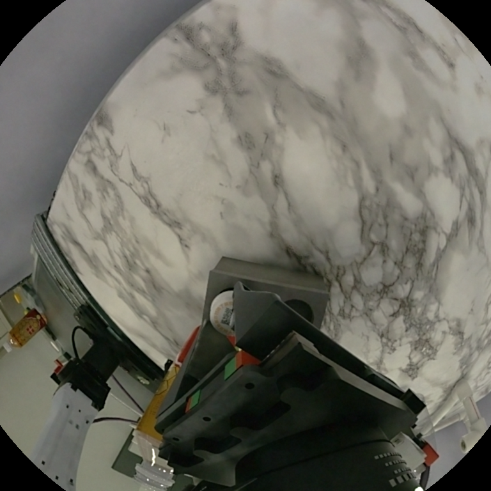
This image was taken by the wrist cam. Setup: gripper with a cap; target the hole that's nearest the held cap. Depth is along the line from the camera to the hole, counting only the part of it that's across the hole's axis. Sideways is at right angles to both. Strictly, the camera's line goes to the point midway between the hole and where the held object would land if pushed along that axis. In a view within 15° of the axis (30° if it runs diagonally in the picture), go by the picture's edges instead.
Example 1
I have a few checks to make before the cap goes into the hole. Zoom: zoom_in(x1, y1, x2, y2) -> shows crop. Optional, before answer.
zoom_in(190, 260, 290, 360)
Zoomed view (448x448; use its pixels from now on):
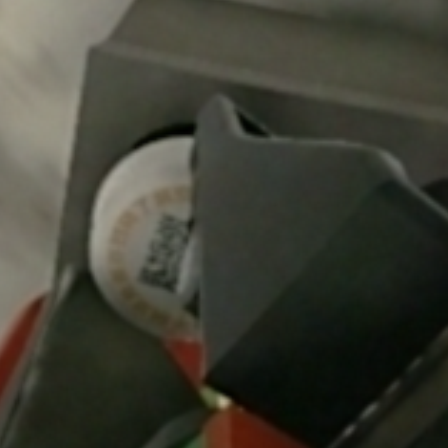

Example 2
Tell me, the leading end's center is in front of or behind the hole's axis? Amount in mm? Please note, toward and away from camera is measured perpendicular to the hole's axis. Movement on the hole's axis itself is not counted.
0 mm

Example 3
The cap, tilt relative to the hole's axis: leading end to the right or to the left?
left
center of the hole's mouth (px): [196, 213]
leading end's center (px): [188, 226]
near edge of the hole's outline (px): [243, 136]
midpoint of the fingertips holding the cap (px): [204, 248]
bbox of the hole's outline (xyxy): [107, 122, 289, 299]
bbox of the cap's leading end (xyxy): [94, 137, 283, 309]
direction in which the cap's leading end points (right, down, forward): [-0.05, -0.10, 0.99]
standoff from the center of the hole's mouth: 6 mm
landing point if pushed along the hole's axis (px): [195, 215]
